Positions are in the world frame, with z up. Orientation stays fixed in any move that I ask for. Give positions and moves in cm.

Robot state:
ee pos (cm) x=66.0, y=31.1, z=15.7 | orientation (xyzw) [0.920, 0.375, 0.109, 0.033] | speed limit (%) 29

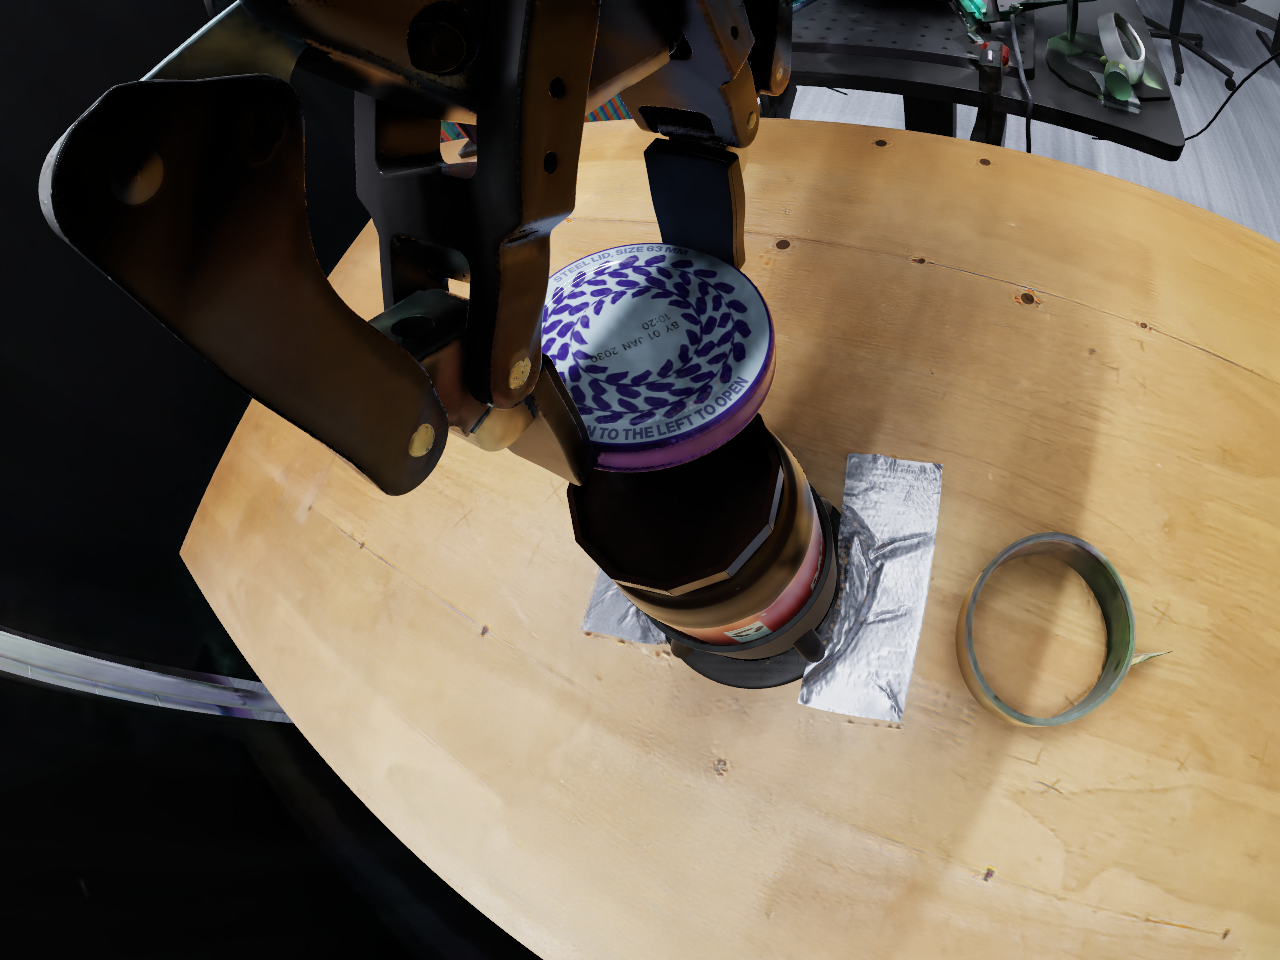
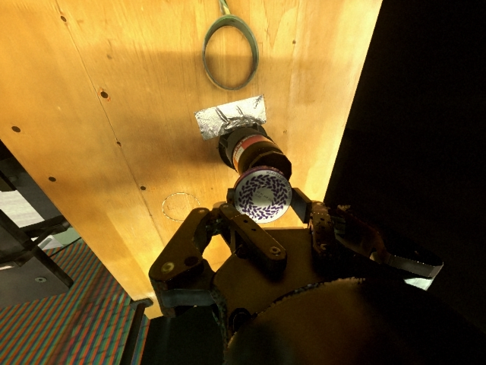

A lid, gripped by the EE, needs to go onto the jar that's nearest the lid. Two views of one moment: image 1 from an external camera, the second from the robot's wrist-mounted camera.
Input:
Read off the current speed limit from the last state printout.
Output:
29%
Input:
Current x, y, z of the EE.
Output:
x=66.0, y=31.1, z=15.7
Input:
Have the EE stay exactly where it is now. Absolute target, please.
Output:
x=66.0, y=31.1, z=15.7
